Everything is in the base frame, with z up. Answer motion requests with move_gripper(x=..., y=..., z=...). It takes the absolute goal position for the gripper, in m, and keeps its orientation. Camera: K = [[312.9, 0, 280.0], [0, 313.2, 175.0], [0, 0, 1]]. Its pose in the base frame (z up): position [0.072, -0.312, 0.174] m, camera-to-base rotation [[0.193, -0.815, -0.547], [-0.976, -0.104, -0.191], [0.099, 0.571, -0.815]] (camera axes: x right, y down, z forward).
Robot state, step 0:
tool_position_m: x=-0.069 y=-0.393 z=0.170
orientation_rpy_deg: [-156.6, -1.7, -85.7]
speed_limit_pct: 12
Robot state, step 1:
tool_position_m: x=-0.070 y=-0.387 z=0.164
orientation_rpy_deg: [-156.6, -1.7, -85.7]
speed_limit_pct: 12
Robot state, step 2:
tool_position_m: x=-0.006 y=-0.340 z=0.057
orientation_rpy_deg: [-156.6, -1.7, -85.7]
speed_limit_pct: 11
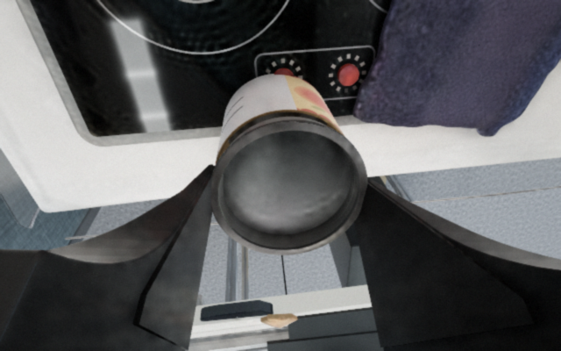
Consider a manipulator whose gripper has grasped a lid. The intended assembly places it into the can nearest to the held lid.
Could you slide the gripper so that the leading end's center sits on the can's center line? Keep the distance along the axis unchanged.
move_gripper(x=-0.007, y=-0.340, z=0.057)
